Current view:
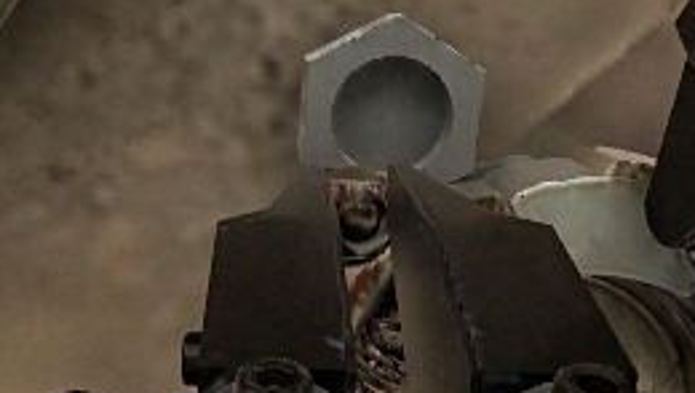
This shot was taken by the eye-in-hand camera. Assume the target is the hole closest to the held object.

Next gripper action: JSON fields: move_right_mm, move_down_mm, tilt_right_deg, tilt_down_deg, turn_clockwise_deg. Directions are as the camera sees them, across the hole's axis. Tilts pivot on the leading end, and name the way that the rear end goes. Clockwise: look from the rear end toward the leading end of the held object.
{"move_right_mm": 8.0, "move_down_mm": -11.9, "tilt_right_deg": -4, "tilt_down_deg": 7, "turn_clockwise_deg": 0}
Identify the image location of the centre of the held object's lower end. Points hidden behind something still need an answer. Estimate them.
(346, 215)
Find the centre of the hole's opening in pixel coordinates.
(391, 117)
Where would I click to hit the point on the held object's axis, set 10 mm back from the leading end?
(358, 221)
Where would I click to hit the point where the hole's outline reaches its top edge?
(394, 55)
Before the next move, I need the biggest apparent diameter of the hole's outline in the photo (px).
124 px
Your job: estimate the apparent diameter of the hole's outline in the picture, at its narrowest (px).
119 px
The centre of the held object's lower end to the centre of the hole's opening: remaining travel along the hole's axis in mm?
Unclear when looking along the axis: roughly 12 to 29 mm. A side view would help.
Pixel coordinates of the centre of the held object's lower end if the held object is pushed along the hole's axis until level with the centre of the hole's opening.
(337, 192)
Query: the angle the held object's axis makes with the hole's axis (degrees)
8.0°
